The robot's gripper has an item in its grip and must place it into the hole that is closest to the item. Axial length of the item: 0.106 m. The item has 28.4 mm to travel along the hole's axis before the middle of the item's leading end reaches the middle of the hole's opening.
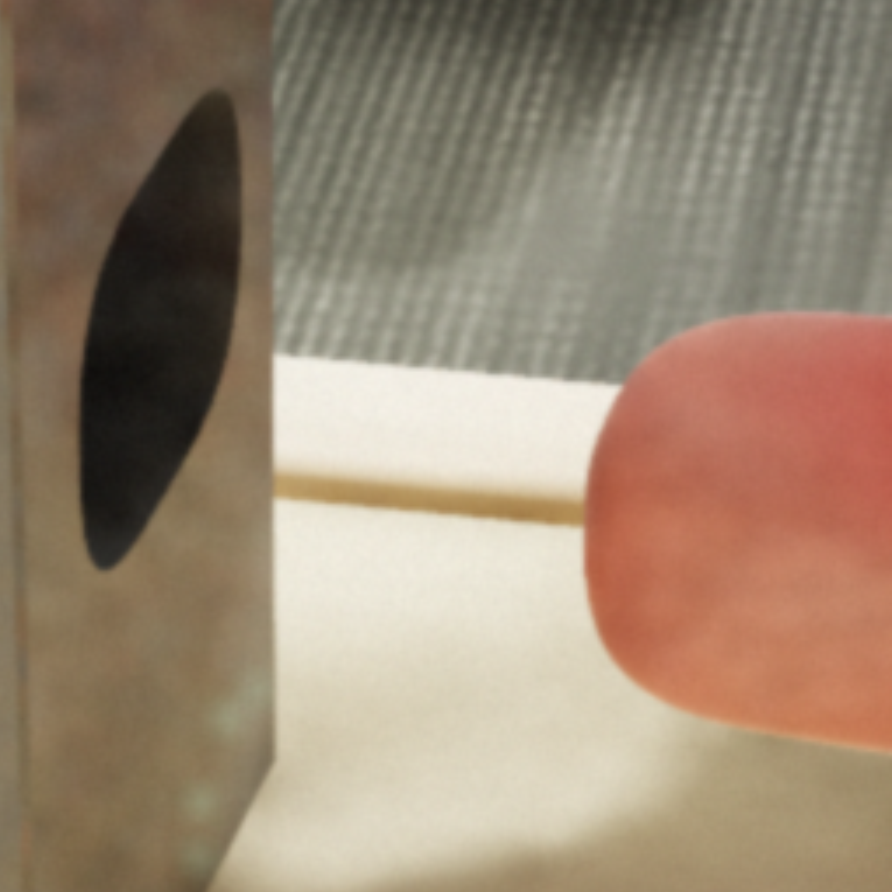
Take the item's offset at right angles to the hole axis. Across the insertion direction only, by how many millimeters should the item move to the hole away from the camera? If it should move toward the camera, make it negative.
-6.9 mm
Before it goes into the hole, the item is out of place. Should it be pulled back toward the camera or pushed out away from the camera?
Pulled back
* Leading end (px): (591, 494)
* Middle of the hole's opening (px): (163, 325)
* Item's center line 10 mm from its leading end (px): (742, 512)
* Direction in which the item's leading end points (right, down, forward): [-0.95, -0.11, 0.30]
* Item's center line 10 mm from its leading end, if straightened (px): (742, 513)
